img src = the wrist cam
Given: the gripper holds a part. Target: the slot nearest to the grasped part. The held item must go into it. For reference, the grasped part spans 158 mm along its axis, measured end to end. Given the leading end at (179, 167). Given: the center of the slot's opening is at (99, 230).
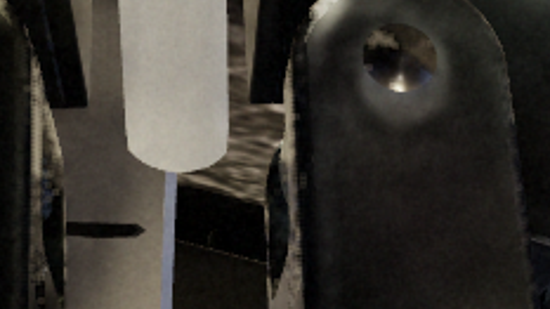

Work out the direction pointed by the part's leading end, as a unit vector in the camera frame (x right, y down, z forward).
[0.06, 0.52, 0.85]
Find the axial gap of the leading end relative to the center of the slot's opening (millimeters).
43.0 mm
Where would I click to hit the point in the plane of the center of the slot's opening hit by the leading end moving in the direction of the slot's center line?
(188, 250)
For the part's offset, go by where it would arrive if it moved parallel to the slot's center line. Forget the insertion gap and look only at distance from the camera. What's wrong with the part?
Too close to the camera.
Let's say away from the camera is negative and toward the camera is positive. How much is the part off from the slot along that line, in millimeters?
+7.1 mm
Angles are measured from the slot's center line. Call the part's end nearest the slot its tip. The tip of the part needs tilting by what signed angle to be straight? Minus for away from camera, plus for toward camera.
-8°
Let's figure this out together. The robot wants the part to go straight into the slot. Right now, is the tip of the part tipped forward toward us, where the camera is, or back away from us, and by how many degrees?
Forward toward us, 8 degrees.
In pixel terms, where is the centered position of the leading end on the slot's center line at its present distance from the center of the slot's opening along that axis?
(67, 143)
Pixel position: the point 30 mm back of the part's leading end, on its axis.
(168, 44)
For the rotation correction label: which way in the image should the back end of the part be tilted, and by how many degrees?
Left, 2°
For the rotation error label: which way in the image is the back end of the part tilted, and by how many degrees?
Right, 2°
